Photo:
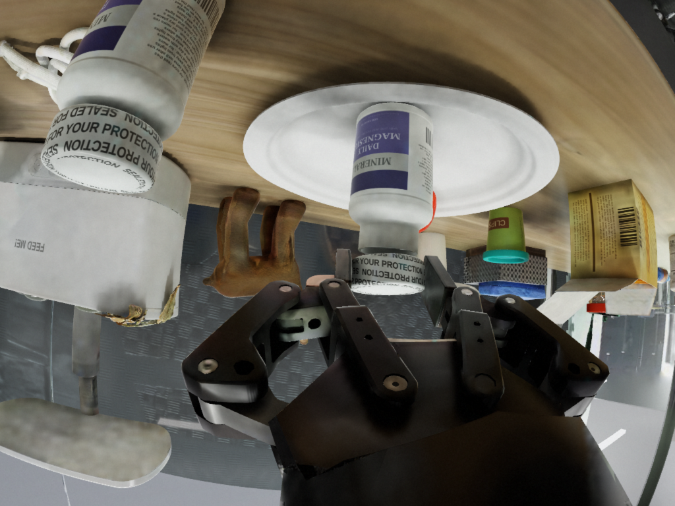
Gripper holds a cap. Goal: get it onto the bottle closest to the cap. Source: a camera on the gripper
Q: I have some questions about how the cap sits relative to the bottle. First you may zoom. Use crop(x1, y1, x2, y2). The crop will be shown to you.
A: crop(340, 220, 450, 330)
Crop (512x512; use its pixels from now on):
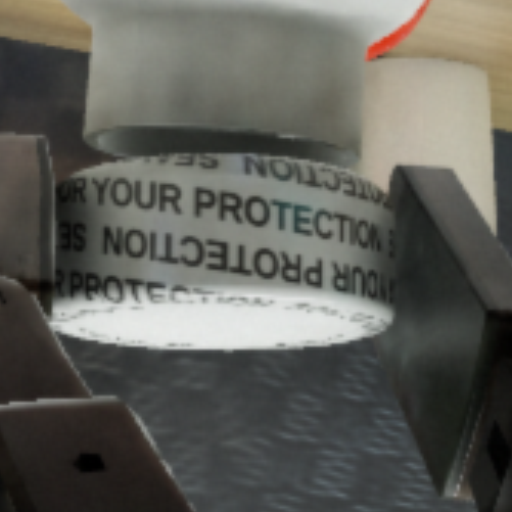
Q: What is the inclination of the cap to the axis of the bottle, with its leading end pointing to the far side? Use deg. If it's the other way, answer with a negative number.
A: 6
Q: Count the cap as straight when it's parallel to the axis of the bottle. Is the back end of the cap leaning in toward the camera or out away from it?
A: toward
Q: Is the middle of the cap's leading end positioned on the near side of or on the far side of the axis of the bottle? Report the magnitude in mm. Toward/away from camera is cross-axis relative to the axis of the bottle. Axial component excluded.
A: Unclear from this view: probably between 6.0 mm to the near side and 4.0 mm to the far side. I'd look again from closer, or from another side.
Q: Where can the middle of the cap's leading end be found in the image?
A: (217, 194)
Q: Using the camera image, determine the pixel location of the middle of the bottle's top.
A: (221, 151)
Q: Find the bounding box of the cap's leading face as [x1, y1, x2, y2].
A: [46, 149, 388, 230]
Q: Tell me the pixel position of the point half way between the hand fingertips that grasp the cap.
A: (210, 226)
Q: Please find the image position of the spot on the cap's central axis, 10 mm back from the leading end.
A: (217, 281)
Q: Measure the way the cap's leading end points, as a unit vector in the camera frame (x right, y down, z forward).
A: [0.04, -0.97, 0.25]
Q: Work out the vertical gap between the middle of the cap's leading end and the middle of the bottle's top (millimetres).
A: 5.2
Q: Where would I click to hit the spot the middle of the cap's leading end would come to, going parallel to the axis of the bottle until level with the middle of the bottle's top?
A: (221, 148)
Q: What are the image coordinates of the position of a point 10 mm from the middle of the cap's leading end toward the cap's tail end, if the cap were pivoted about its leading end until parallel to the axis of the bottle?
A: (210, 282)
